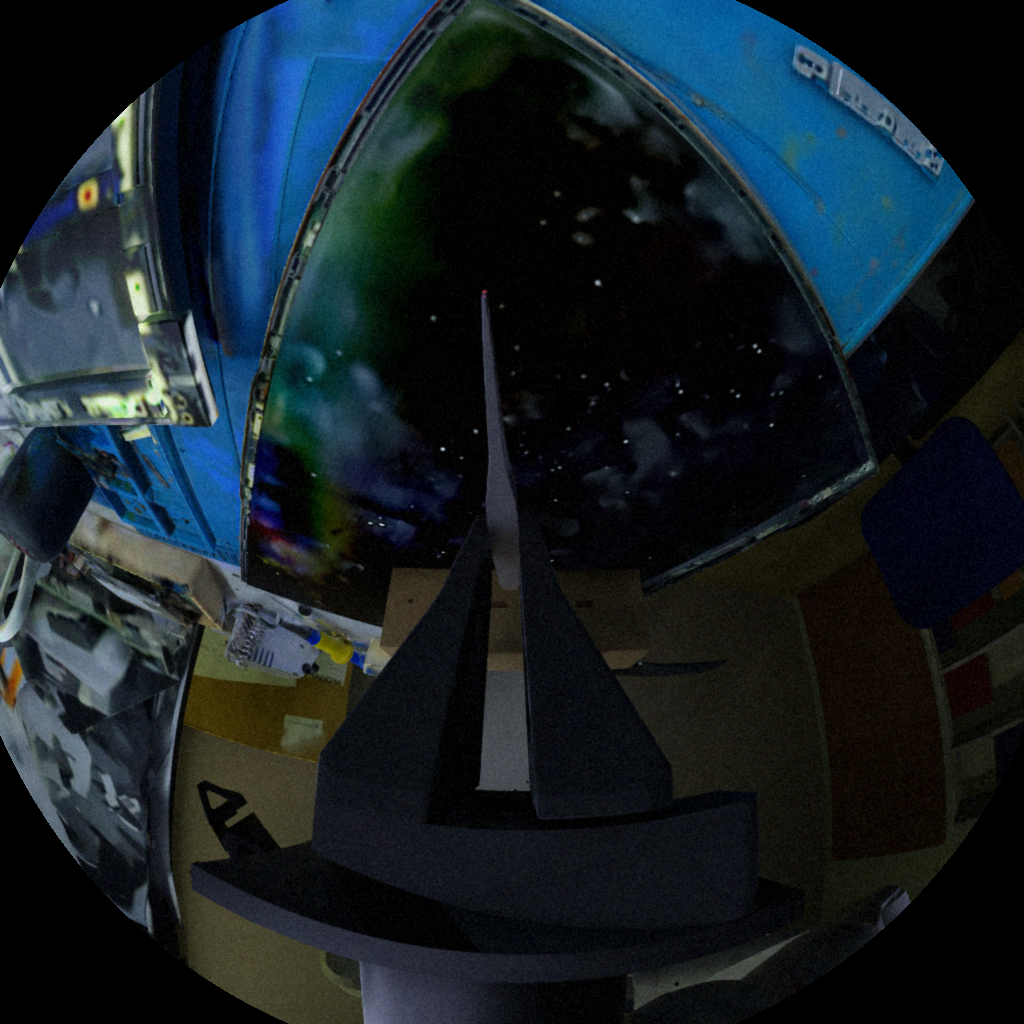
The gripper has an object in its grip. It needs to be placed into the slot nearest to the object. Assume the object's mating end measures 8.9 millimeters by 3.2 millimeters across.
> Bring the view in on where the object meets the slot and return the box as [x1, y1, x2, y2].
[460, 530, 560, 630]
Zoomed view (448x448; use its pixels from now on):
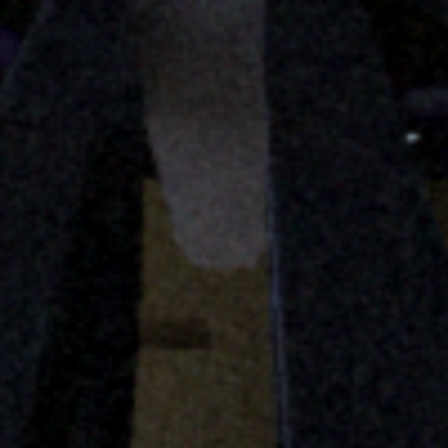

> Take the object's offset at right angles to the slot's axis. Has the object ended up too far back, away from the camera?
No

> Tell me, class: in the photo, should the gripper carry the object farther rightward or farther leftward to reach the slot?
It should carry it farther leftward.

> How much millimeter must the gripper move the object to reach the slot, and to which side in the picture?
6.5 mm to the left

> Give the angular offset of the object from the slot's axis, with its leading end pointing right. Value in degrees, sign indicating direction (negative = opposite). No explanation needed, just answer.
1

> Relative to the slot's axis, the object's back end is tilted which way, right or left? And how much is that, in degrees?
left, 1 degree

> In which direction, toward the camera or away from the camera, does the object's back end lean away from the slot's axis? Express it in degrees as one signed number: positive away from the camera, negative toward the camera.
-6

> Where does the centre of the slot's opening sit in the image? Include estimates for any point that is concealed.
[163, 331]

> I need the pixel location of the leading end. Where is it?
[224, 254]

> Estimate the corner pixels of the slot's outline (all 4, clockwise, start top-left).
[118, 314], [209, 315], [209, 349], [116, 348]

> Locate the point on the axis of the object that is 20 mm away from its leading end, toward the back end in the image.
[216, 175]

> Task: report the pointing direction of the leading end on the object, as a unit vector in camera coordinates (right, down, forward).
[0.03, 0.49, 0.87]

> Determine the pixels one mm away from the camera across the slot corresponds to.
8.9

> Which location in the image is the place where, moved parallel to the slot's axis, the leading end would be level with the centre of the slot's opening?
[229, 352]

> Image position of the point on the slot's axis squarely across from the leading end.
[149, 231]
